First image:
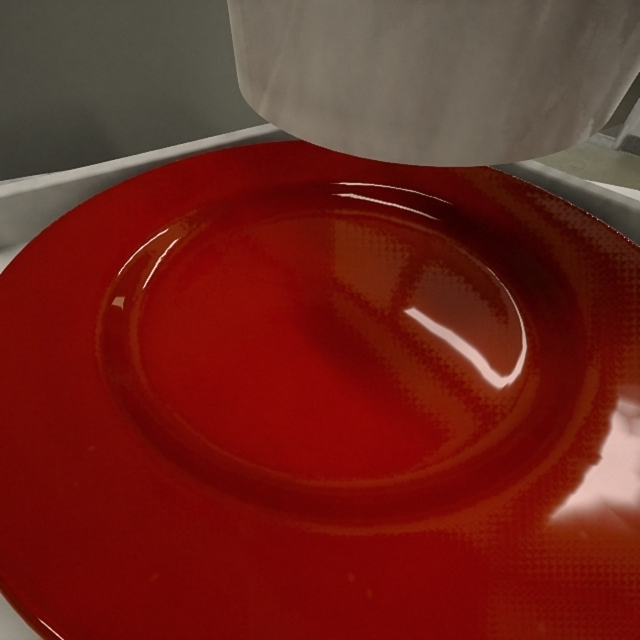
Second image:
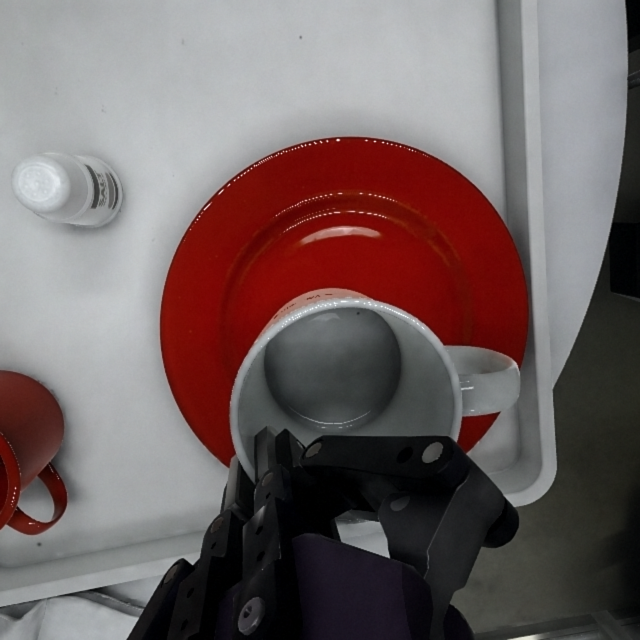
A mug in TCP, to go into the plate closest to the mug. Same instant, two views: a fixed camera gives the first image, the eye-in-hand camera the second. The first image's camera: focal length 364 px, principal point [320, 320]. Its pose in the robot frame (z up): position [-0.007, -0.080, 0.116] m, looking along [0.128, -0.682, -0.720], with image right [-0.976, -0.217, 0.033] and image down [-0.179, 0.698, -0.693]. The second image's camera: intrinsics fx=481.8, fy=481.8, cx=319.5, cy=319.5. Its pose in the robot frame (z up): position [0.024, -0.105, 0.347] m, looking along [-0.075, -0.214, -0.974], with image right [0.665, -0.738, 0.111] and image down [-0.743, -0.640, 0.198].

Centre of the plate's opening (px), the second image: [363, 327]
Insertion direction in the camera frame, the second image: [-0.11, -0.20, 0.97]
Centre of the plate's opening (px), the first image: [324, 254]

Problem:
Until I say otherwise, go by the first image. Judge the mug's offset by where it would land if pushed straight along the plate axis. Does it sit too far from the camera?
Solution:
No.

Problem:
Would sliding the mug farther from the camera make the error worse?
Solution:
No
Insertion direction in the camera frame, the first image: [-0.03, 0.69, 0.72]
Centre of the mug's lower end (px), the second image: [332, 362]
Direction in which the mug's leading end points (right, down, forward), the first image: [0.01, 0.60, 0.80]
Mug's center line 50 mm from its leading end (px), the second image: [337, 384]

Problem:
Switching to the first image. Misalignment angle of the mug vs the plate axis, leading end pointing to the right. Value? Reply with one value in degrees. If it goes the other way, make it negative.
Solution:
1
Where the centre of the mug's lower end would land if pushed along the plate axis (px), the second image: [318, 333]
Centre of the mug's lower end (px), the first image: [418, 68]
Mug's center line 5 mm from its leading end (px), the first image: [423, 42]
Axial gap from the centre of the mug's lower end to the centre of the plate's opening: 7.0 cm

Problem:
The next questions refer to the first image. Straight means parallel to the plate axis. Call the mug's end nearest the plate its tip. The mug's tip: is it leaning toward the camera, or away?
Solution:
away

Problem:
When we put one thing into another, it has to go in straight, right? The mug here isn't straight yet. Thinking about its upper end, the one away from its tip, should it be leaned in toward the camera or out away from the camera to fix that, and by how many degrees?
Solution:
Out away from the camera, 7 degrees.
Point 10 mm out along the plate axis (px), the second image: [366, 331]
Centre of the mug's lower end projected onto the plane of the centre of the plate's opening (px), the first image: [374, 296]

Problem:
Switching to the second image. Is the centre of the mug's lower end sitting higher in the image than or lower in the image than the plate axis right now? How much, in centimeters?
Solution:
Lower, 0.3 cm

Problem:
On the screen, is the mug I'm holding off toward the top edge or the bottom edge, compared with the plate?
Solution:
bottom
